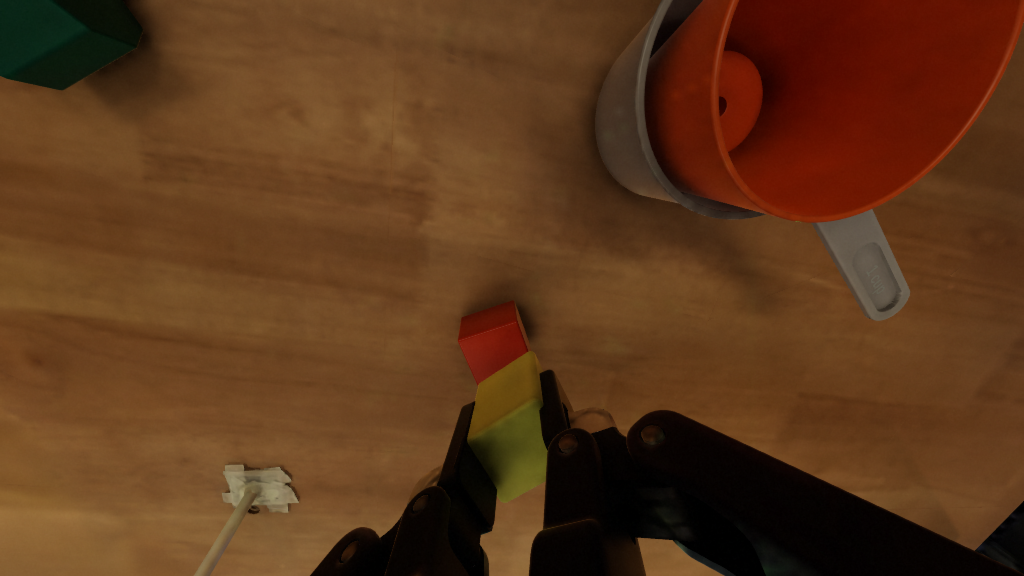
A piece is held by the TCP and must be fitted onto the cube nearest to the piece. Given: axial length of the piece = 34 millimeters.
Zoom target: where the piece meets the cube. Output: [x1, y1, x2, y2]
[410, 240, 680, 510]
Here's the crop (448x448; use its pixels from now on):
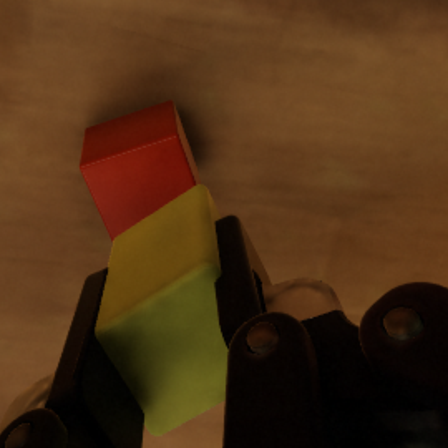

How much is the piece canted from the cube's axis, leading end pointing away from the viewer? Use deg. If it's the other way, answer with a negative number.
+5.6

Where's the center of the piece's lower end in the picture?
(180, 253)

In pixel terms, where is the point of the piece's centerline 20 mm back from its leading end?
(181, 306)

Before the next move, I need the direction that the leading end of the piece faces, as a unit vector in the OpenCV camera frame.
[0.01, -0.24, 0.97]

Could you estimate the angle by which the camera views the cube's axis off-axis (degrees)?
32.1°

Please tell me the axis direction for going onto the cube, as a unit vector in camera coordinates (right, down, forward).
[-0.08, -0.33, 0.94]

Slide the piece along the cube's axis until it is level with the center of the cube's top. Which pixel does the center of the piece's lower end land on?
(171, 190)

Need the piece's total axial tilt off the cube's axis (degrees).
7.4°

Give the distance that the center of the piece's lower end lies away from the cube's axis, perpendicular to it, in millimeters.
8.4 mm
